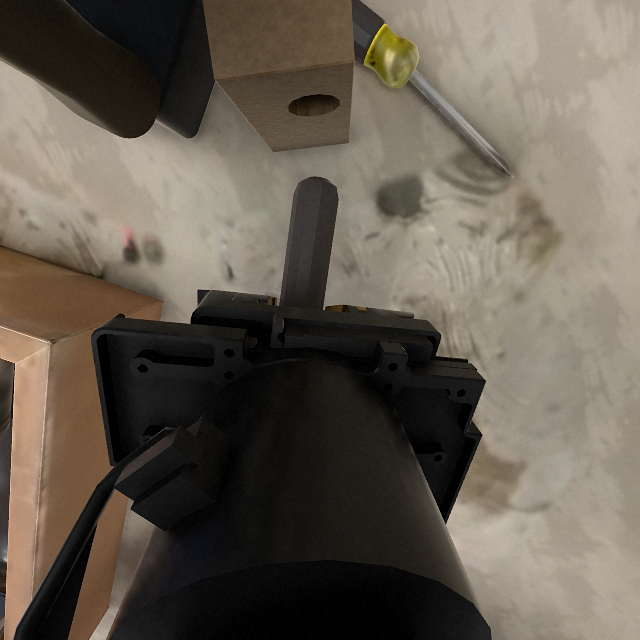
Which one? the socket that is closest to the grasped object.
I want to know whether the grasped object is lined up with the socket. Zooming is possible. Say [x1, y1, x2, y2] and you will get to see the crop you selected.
[150, 10, 440, 300]
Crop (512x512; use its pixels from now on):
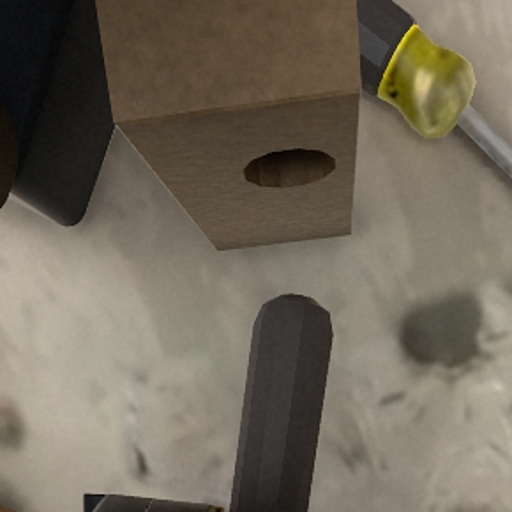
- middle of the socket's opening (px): (289, 169)
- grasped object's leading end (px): (297, 300)
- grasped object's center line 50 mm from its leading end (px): (276, 472)
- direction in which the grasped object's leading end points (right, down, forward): [0.12, -0.99, -0.11]
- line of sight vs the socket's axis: 70 deg
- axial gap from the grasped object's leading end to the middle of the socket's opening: 32 mm
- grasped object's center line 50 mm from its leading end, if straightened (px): (312, 472)
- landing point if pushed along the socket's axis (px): (286, 176)
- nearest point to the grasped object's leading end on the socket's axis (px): (300, 297)
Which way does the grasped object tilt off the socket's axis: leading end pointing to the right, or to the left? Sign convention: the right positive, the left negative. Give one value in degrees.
+12
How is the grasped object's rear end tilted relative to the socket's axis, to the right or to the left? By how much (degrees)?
left, 12 deg
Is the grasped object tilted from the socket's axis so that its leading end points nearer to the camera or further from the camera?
further
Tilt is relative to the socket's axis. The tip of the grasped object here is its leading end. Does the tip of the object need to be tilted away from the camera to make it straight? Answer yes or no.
no
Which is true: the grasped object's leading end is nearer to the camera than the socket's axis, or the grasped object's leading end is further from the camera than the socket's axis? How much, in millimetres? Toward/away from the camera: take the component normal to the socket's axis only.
further, 4 mm
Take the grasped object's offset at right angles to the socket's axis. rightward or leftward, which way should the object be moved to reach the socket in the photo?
rightward
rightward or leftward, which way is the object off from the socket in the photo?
leftward
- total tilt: 15 deg
